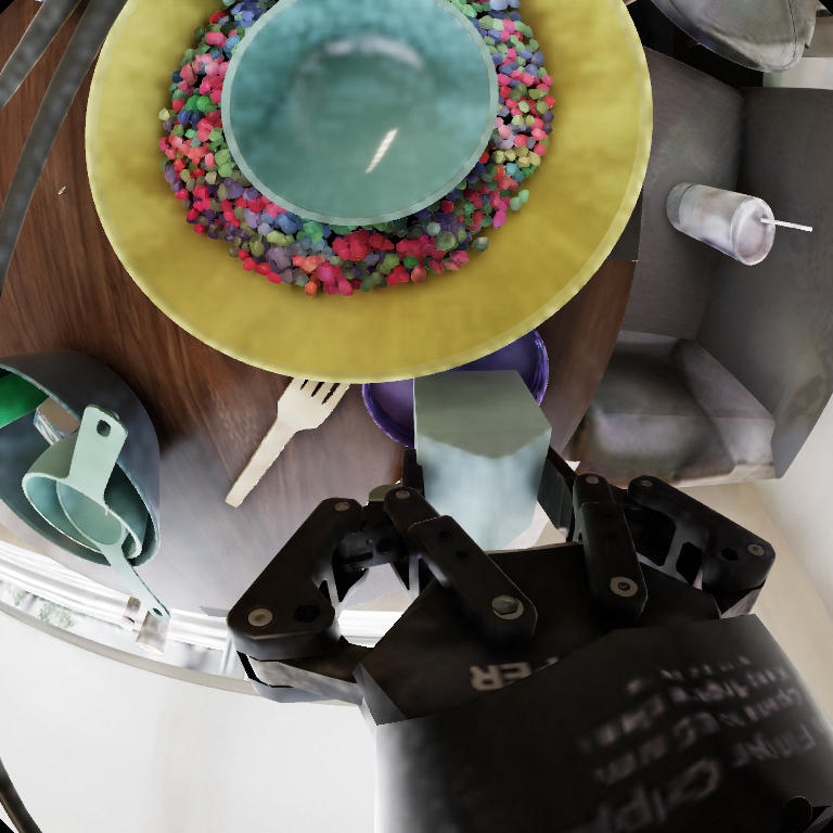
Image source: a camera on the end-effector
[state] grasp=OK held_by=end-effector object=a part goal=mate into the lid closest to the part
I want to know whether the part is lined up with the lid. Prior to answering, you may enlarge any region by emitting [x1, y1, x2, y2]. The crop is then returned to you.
[230, 260, 690, 720]
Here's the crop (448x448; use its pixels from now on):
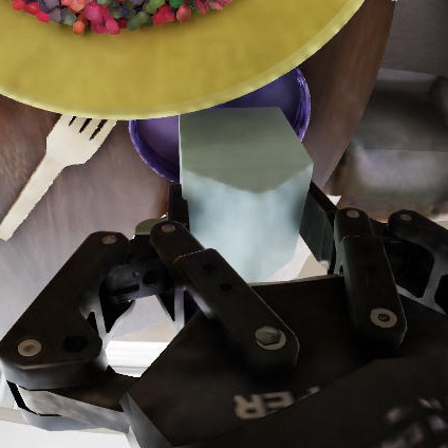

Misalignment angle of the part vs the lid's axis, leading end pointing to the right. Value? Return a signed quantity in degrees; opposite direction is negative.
-2

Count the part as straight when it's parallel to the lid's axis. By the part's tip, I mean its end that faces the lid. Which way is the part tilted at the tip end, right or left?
Left

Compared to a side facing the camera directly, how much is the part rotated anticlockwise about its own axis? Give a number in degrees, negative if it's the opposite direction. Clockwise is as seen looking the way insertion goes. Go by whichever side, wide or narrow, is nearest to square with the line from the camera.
-16

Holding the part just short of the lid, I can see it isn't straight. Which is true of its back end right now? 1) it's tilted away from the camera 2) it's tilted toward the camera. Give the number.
2

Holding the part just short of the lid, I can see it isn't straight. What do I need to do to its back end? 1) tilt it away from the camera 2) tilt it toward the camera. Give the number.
1

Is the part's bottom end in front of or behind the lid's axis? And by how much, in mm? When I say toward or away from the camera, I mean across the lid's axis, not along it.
Behind, 16.6 mm
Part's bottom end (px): [227, 152]
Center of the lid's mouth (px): [221, 121]
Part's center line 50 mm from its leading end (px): [244, 212]
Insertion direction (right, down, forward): [-0.03, -0.60, 0.80]
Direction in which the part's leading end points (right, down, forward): [-0.04, -0.49, 0.87]
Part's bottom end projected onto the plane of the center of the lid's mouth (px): [226, 147]
